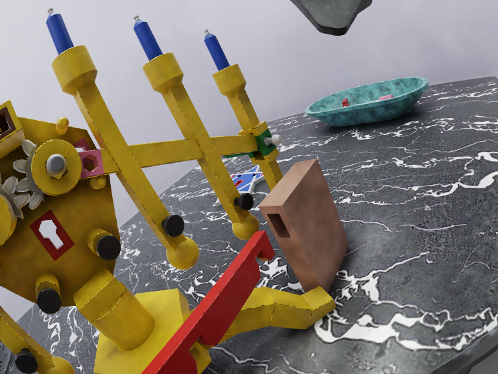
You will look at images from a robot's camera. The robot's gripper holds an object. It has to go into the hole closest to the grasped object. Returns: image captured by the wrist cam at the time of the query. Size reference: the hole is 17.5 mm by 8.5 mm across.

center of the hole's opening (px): (279, 226)
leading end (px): (266, 243)
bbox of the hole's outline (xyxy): [266, 213, 291, 237]
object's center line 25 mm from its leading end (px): (243, 276)
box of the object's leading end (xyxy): [255, 230, 276, 254]
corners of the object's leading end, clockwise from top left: (255, 231), (265, 230), (276, 254), (266, 254)
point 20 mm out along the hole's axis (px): (260, 251)
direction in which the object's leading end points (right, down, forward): [0.44, -0.43, 0.79]
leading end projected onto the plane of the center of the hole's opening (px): (281, 222)
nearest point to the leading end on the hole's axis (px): (264, 246)
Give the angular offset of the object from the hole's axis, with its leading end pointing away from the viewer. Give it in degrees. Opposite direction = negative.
13
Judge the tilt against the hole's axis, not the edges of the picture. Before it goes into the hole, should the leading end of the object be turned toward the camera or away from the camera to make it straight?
toward
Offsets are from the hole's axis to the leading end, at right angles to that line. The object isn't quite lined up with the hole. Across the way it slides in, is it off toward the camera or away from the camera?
toward
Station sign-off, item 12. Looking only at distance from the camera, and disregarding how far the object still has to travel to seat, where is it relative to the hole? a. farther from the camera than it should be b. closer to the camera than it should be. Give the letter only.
b
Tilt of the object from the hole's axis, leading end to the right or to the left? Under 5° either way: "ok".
ok
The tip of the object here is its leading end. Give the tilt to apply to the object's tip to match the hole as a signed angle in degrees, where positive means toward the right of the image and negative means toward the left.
+2°
